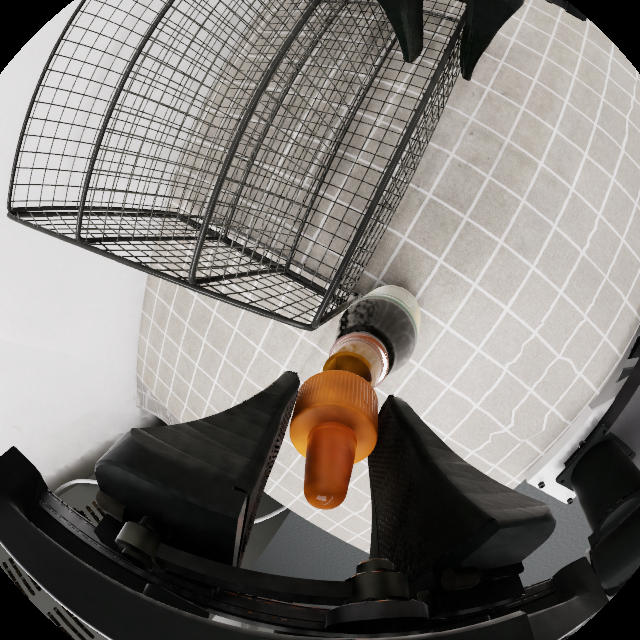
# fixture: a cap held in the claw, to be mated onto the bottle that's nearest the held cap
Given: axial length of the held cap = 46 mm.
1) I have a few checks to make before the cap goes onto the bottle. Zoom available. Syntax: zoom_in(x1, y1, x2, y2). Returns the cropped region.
zoom_in(180, 300, 460, 580)
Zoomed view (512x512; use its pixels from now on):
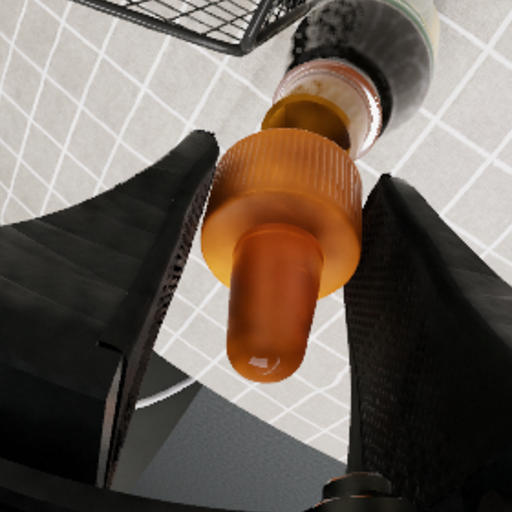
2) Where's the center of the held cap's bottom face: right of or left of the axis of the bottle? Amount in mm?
Right, 2 mm
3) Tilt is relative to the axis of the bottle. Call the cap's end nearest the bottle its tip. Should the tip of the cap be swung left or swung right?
It should be swung right.
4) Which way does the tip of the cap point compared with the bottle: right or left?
Left
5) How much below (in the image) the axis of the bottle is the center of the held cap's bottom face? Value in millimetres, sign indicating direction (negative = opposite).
2
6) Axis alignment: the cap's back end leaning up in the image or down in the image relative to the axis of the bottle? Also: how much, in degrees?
Down, 6°
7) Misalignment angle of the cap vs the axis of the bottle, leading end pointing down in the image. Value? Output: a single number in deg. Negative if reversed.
-6
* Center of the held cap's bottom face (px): x=287, y=191
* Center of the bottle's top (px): x=307, y=141
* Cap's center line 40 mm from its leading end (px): x=264, y=342
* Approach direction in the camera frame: [0.36, -0.21, 0.91]
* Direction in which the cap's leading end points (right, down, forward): [0.13, -0.32, 0.94]
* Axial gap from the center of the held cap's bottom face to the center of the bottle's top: 21 mm
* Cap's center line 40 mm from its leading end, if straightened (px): x=202, y=314
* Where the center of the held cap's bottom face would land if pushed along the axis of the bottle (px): x=313, y=151
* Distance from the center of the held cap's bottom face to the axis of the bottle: 3 mm
